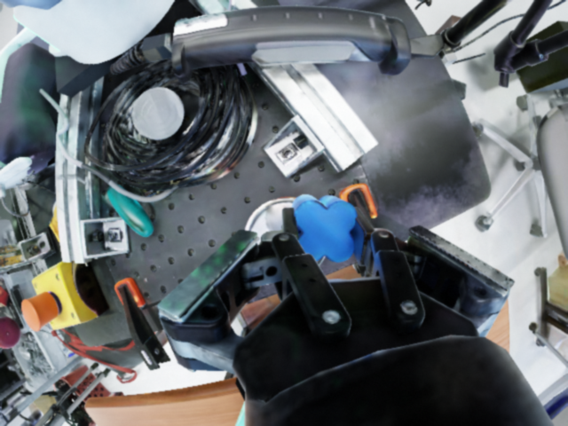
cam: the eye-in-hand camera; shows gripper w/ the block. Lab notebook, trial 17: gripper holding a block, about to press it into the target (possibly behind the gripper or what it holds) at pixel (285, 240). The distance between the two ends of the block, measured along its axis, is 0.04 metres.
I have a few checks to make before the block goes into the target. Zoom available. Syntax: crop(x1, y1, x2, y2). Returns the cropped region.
crop(210, 140, 420, 350)
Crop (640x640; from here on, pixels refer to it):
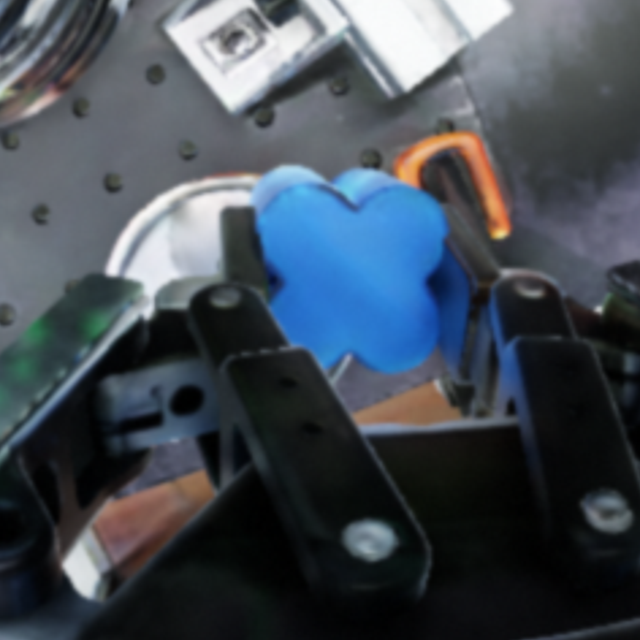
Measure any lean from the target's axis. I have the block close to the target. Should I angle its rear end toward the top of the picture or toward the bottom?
Top
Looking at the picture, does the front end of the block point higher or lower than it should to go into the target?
higher
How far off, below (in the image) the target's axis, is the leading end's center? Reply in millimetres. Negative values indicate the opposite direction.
-16.4
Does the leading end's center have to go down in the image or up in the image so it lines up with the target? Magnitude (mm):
16.4 mm down
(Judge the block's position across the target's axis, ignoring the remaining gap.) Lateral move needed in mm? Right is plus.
-22.4 mm
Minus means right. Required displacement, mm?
22.4 mm
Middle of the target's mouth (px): (230, 307)
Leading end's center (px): (325, 244)
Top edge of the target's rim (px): (230, 190)
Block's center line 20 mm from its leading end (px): (337, 261)
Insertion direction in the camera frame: [0.03, -0.08, 1.00]
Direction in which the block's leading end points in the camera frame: [-0.01, -0.15, 0.99]
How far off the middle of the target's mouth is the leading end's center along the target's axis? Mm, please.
Can't tell exactly when looking along the axis: roughly 0 to 21 mm. A side view would help.
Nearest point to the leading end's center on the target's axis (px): (229, 313)
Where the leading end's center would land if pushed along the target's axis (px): (322, 241)
